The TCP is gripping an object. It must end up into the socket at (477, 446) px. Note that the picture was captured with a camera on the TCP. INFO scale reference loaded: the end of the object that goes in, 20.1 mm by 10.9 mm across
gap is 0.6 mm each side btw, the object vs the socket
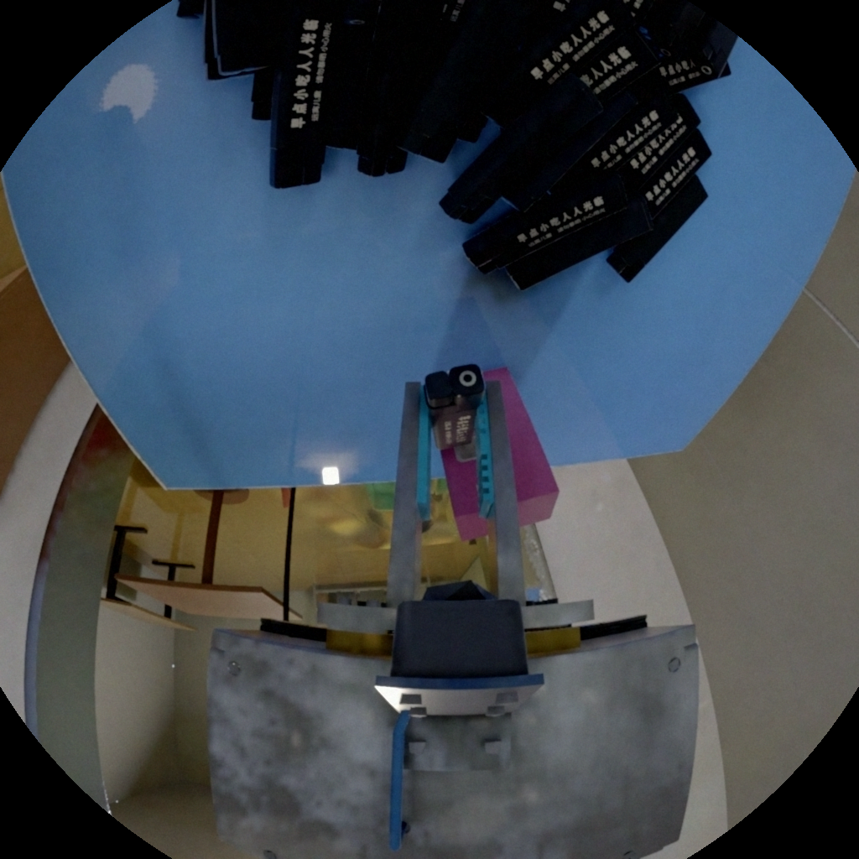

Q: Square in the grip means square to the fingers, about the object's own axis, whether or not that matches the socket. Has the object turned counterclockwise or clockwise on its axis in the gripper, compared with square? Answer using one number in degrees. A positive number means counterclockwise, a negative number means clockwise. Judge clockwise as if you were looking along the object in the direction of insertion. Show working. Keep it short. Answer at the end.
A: Across its leading end, its midline runs from (434, 441) to (471, 434)
Square in the fingers, that would run from (434, 437) to (471, 437)
So it's rolled about 10° counterclockwise
Answer: +10
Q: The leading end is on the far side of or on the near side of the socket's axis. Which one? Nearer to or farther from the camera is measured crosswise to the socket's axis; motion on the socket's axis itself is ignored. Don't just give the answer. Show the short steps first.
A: Leading end at (453, 437), socket at (477, 446)
Gap along the axis ≈ 4.8 mm
Pushed straight in, it lands at (454, 442)
Its miss has a component of 7.8 px to the far side
Scale that way ≈ 1.52 px/mm
Offset = 7.8 / 1.52 = 5.1 mm
Answer: Far side
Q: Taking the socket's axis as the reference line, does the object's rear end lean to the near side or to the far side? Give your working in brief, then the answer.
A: Leading end at (453, 437)
50 mm back along its center line: (453, 408)
If it were straight, that would be at (438, 370)
The difference has a component of 33.1 px to the near side
At about 1.74 px/mm, that's 33.1 / 1.74 = 19.0 mm
Its rear end leans asin(19.0 / 50) = 22° that way, so its leading end points to the far side
Answer: Near side
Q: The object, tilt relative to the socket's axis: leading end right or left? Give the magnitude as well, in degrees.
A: Left, 4 deg
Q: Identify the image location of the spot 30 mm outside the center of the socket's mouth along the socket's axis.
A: (473, 411)
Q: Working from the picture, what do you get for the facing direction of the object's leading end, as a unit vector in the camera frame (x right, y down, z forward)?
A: [0.06, 0.26, 0.96]
